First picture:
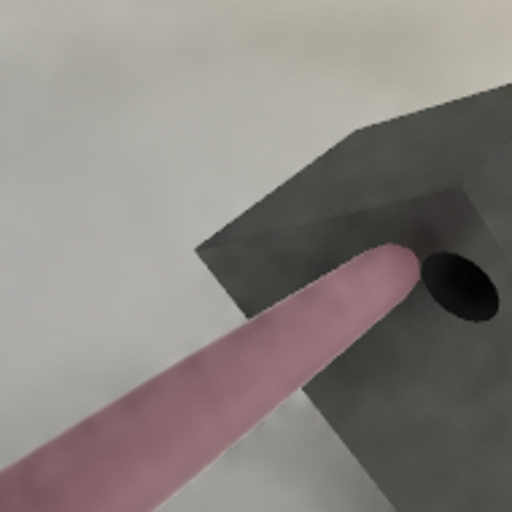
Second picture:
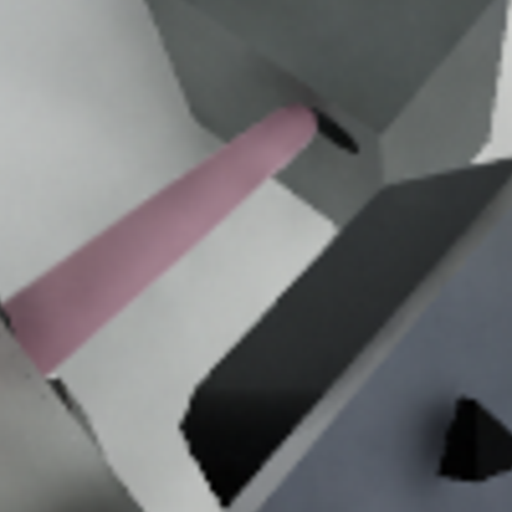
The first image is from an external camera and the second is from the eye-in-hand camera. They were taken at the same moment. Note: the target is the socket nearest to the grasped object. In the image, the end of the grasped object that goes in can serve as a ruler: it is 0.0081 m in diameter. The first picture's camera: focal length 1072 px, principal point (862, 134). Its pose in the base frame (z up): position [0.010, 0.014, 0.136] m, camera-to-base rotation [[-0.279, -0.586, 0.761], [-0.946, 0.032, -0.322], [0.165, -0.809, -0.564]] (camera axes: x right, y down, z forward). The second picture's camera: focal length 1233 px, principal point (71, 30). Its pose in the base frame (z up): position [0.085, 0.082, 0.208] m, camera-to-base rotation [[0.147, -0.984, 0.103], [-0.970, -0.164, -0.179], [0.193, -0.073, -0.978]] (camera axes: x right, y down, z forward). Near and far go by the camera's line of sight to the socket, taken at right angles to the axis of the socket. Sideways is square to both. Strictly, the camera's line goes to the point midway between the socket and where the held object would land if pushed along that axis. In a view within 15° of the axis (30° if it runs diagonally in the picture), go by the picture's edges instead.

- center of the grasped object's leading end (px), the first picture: (410, 257)
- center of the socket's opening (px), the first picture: (460, 287)
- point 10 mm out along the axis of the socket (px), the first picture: (394, 355)
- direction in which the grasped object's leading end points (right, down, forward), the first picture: [0.47, -0.47, 0.75]
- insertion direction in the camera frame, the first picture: [0.30, -0.50, 0.81]
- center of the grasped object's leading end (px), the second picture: (309, 112)
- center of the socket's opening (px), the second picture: (331, 130)
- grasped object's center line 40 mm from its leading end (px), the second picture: (60, 310)
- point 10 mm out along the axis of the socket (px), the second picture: (282, 188)
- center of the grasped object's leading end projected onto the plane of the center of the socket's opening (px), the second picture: (315, 106)
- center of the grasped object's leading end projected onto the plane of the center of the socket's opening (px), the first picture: (417, 250)
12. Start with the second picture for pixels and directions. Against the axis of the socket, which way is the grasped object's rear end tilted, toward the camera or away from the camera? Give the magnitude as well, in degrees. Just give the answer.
toward, 1 deg
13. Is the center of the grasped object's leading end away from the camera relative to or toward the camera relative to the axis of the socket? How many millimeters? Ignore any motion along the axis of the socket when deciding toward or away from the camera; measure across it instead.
toward, 4 mm
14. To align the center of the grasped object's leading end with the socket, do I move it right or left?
right
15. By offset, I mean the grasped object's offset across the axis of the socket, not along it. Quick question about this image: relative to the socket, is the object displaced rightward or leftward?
It's displaced leftward.
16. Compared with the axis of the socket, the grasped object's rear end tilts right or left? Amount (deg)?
left, 11 deg
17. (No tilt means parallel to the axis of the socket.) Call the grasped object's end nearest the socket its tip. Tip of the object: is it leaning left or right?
Right.
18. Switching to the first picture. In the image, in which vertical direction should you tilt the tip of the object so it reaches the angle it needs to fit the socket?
Up
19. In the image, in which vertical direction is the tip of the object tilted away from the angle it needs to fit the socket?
Down
